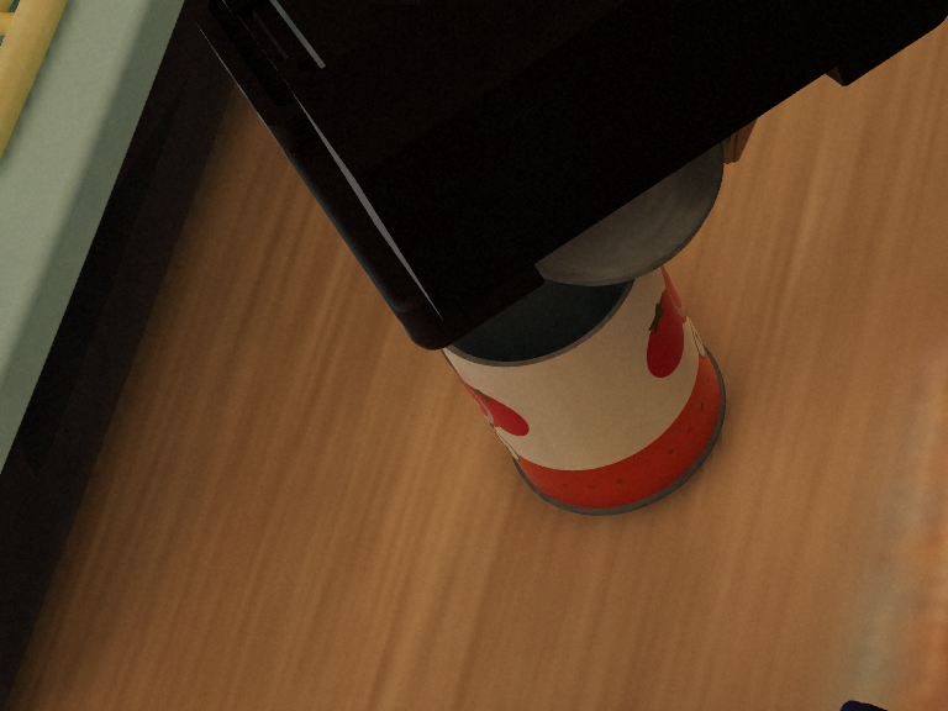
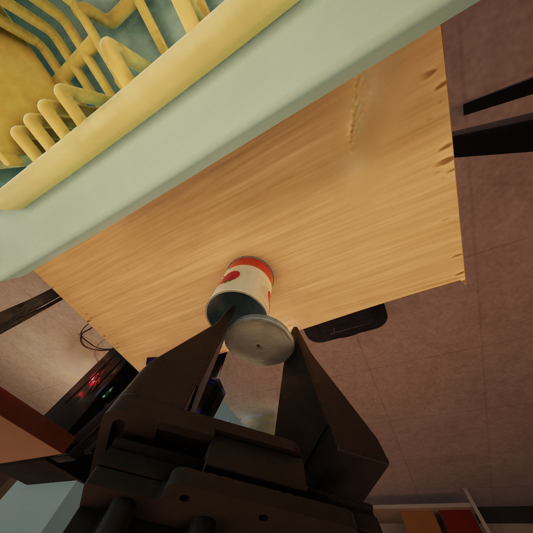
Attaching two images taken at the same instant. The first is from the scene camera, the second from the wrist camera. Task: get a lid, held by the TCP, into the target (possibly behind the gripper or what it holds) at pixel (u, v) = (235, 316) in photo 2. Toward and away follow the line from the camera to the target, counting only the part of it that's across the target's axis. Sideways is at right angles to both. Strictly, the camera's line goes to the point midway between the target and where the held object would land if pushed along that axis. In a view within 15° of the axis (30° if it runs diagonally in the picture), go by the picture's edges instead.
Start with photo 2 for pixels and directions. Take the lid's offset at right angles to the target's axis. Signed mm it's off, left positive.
-19.5 mm
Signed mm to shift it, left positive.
19.5 mm
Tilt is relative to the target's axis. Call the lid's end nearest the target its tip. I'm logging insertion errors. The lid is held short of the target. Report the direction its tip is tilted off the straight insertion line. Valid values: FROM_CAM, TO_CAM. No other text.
TO_CAM
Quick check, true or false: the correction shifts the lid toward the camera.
True
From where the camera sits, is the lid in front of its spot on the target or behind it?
behind
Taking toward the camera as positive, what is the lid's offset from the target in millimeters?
-3.9 mm
